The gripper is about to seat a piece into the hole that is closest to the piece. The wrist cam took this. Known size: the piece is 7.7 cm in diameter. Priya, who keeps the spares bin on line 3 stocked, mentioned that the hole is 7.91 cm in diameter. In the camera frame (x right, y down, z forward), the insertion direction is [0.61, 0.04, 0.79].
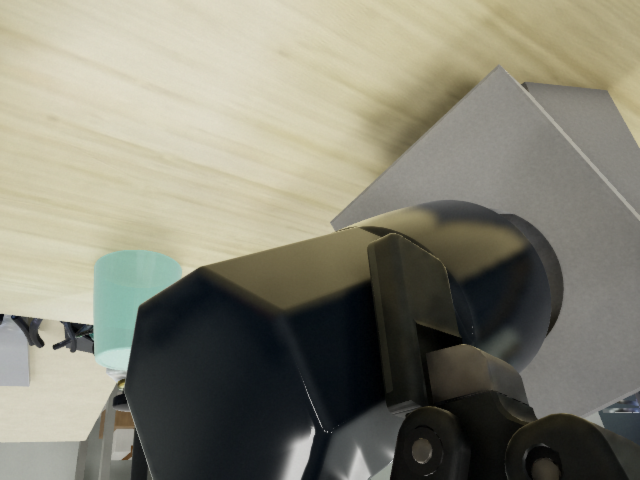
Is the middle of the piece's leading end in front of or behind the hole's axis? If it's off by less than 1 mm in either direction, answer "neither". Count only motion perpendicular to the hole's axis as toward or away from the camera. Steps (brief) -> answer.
Leading end at [448, 295], hole at [480, 284]
Gap along the axis ≈ 64.5 mm
Pushed straight in, it lands at [500, 289]
Its miss has a component of 19.0 px toward the viewer
Scale that way ≈ 1.95 px/mm
Offset = 19.0 / 1.95 = 9.7 mm
Answer: in front
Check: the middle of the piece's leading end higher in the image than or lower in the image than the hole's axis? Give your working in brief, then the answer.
Leading end at [448, 295], hole at [480, 284]
Gap along the axis ≈ 64.5 mm
Pushed straight in, it lands at [500, 289]
Its miss has a component of 6.8 px toward the bottom of the picture
Scale that way ≈ 1.98 px/mm
Offset = 6.8 / 1.98 = 3.4 mm
Answer: lower
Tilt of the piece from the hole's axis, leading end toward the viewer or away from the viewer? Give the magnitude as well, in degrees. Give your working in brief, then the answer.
Leading end at [448, 295]
50 mm back along its center line: [393, 321]
If it were straight, that would be at [385, 303]
The difference has a component of 5.2 px toward the viewer
At about 2.7 px/mm, that's 5.2 / 2.7 = 1.9 mm
Its rear end leans asin(1.9 / 50) = 2° that way, so its leading end points away from the viewer
Answer: 2 degrees away
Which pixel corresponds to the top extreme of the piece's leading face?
[430, 201]
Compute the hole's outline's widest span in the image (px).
157
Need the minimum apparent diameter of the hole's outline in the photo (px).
150
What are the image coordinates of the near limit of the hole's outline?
[562, 275]
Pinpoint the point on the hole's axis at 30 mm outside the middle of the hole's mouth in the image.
[457, 286]
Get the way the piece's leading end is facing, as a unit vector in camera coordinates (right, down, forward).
[0.56, -0.07, 0.83]
